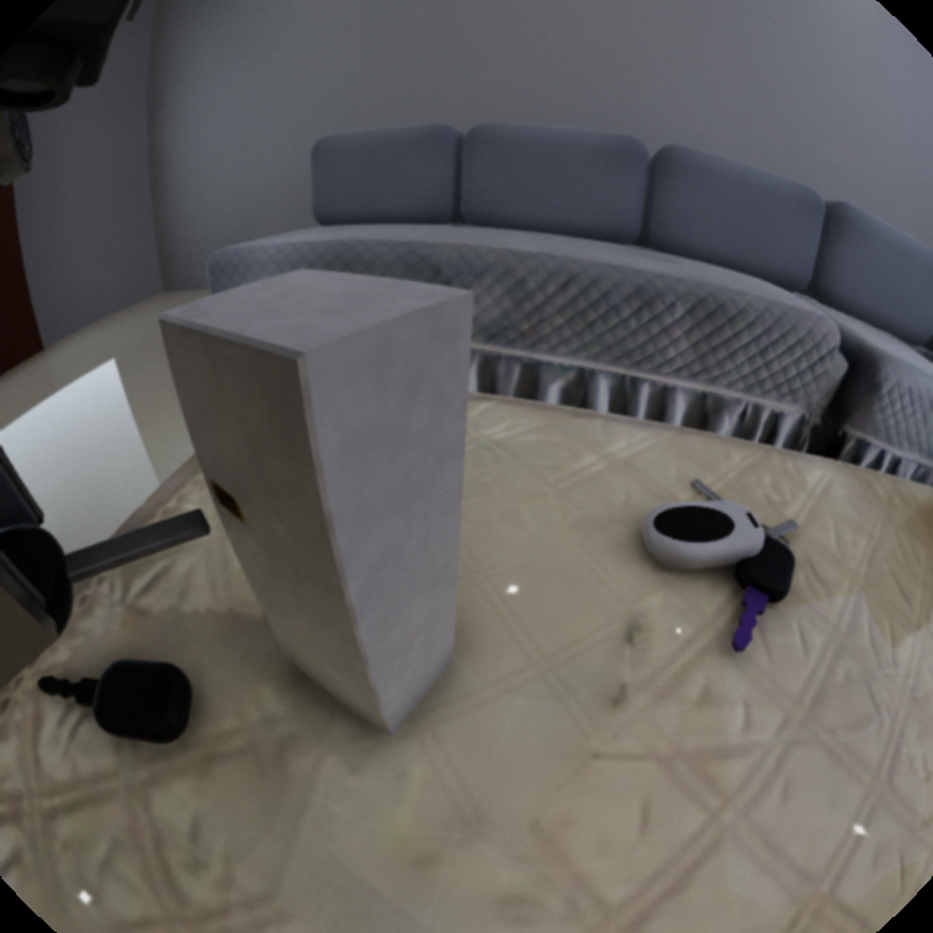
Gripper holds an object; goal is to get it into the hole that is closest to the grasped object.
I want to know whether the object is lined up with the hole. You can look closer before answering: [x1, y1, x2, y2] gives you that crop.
[80, 440, 300, 660]
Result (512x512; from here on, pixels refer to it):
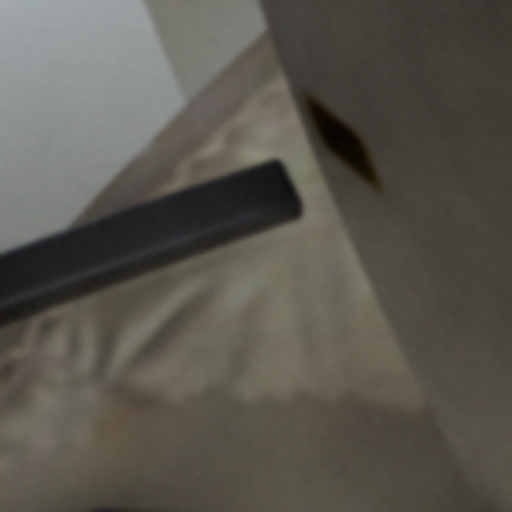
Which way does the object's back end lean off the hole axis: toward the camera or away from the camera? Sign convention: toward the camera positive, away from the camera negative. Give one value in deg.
-2
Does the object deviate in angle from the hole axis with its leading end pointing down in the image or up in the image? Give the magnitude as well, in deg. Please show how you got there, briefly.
Leading end at (293, 186)
20 mm back along its center line: (78, 262)
If it were straight, that would be at (107, 322)
The difference has a component of 65.8 px up in the image
At about 12.82 px/mm, that's 65.8 / 12.82 = 5.1 mm
Its back end leans asin(5.1 / 20) = 15° that way, so its leading end points down in the image
So: Down, 15°
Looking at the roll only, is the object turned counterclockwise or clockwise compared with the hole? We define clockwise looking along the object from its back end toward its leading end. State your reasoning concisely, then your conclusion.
Across its leading end, its midline runs from (281, 162) to (305, 211)
Matched to the hole, that would run from (282, 168) to (304, 205)
So it's rolled about 13° clockwise
So: Clockwise
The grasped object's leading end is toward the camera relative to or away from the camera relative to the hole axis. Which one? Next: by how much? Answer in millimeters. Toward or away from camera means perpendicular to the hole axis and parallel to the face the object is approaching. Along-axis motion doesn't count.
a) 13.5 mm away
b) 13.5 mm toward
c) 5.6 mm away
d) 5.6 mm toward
c
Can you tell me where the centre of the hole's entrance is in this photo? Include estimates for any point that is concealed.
(340, 141)
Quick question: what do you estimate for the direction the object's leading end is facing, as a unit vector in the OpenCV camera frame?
[0.66, -0.26, 0.71]
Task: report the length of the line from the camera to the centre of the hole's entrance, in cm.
8.4 cm
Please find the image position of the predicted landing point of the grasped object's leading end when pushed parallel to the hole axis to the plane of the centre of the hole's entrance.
(332, 159)
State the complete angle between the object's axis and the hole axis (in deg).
15°
